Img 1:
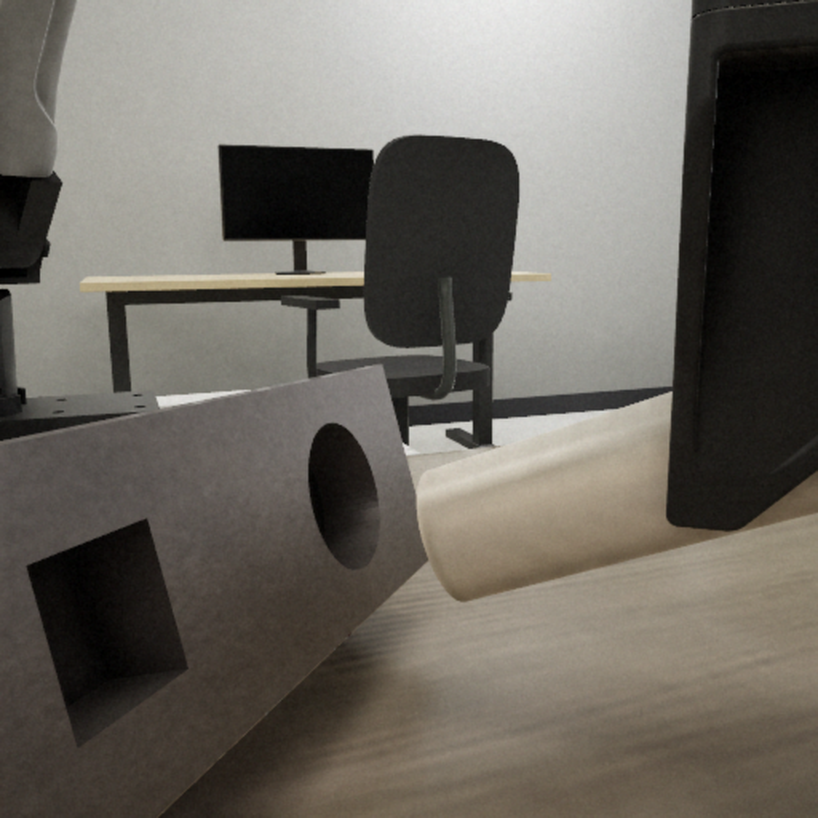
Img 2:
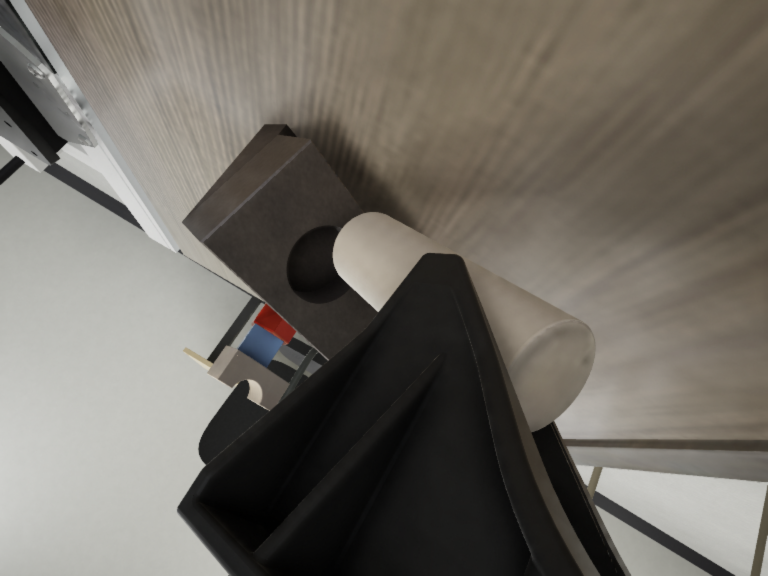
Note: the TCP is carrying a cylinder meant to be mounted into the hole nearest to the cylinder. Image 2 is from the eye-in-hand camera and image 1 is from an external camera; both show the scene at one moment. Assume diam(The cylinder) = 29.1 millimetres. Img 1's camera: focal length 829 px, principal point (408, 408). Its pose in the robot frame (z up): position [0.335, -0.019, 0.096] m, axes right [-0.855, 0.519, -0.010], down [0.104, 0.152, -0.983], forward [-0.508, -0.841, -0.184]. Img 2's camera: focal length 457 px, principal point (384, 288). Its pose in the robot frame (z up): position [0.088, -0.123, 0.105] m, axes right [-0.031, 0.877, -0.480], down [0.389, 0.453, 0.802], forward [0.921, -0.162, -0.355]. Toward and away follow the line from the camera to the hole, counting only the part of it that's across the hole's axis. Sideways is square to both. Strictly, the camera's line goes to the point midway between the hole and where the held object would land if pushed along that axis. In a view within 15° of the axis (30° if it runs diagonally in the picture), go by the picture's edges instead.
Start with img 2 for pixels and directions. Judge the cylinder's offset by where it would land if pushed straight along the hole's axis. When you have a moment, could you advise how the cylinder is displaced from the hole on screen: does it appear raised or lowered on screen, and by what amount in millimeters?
Raised, 13.5 mm
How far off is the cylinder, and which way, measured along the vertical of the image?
13.5 mm toward the top
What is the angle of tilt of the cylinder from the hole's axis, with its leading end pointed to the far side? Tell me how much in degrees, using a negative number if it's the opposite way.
1
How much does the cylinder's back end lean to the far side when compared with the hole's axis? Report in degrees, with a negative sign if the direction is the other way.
-1
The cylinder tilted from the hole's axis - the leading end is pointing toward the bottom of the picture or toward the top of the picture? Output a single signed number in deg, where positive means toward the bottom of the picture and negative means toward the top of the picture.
-5
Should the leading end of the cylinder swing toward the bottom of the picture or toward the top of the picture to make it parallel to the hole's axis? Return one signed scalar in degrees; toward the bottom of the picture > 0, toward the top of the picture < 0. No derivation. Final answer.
5
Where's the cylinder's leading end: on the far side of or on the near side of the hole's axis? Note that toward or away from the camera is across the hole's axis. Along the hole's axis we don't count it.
far side
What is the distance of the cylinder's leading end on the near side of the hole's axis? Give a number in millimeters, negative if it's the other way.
-1.6
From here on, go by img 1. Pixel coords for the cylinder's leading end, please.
(447, 534)
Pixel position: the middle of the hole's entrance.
(346, 495)
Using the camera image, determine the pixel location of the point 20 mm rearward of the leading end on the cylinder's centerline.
(534, 510)
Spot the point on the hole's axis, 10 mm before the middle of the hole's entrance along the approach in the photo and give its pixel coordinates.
(387, 486)
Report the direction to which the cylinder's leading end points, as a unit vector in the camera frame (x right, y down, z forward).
[-0.88, 0.31, 0.36]
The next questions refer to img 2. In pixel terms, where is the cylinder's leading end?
(368, 250)
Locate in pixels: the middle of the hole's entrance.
(325, 265)
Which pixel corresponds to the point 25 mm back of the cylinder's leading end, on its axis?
(402, 274)
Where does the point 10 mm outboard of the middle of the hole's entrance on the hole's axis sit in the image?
(336, 272)
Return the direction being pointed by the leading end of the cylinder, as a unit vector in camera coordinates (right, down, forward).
[-0.47, -0.38, 0.79]
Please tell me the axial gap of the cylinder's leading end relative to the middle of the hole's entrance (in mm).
19.7
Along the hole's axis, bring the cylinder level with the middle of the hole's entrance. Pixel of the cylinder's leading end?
(344, 238)
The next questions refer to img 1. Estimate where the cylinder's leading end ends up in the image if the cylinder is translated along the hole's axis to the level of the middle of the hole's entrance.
(366, 549)
